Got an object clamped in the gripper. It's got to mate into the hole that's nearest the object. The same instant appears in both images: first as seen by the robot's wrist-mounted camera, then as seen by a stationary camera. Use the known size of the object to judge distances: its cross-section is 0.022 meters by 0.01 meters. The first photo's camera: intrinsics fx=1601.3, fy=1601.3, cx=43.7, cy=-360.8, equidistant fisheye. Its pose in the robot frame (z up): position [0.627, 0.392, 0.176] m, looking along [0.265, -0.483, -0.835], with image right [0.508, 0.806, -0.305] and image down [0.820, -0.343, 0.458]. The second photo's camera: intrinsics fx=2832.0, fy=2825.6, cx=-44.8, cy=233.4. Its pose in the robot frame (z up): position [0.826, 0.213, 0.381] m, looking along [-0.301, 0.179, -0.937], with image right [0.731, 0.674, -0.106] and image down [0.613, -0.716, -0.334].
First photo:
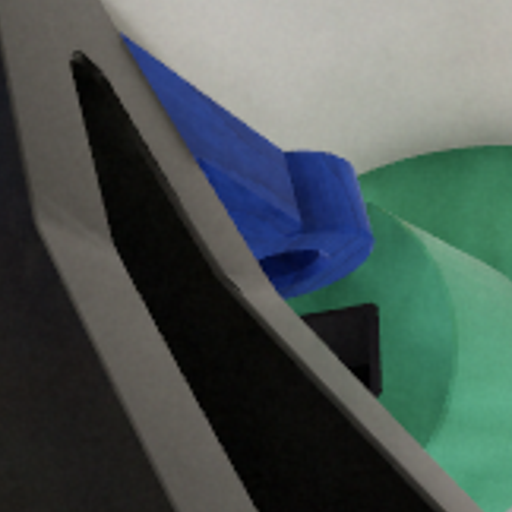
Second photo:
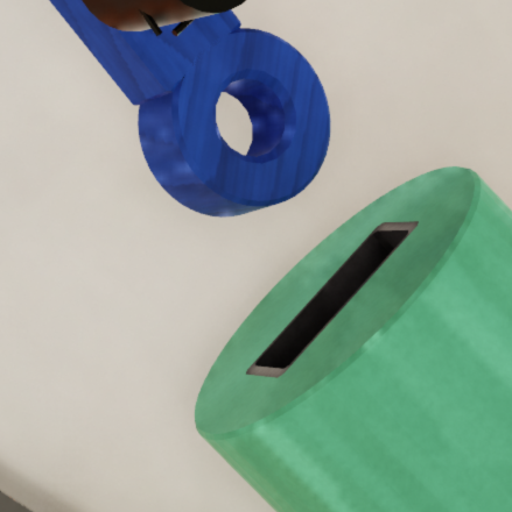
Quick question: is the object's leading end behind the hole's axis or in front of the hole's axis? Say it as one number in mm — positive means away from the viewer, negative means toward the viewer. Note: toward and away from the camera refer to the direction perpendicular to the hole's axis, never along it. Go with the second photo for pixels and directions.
12.7

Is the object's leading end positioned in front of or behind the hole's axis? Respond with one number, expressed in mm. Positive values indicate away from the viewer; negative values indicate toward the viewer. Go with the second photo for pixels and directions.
12.7

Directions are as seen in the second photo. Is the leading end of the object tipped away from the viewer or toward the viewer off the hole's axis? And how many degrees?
1.4° toward

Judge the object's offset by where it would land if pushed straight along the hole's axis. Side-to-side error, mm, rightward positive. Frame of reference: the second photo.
5.3 mm

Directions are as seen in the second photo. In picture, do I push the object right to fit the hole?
No

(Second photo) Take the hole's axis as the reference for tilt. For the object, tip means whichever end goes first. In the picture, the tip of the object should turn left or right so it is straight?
right

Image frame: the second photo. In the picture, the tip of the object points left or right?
left

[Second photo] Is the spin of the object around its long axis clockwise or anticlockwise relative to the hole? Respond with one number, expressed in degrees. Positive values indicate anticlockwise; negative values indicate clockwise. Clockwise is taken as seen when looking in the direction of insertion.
12.0
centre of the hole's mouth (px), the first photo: [285, 364]
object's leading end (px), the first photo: [306, 253]
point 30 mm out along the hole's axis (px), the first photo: [153, 319]
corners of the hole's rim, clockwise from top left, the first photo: [206, 335], [367, 308], [371, 394], [206, 416]
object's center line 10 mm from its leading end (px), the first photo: [273, 233]
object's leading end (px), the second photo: [288, 191]
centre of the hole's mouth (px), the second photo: [331, 298]
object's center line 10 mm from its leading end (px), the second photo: [239, 129]
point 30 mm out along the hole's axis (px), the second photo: [160, 121]
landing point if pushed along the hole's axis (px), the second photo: [343, 247]
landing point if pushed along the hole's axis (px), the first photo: [344, 270]
